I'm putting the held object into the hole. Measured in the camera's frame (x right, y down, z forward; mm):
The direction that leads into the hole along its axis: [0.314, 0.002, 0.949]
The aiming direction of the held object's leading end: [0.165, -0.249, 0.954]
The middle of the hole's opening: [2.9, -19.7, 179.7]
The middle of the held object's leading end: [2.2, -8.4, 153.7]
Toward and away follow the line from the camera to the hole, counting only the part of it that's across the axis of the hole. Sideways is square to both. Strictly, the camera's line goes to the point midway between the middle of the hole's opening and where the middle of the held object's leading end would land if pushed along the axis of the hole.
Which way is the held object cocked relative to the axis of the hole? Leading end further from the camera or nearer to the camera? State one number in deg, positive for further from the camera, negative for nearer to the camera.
12.2
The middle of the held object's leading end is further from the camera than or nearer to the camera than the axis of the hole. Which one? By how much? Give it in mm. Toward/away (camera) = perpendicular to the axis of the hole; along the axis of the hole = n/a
nearer, 10.4 mm
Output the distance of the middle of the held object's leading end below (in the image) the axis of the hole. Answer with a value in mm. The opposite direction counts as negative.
8.8
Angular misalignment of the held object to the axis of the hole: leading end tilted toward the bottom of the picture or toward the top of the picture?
up
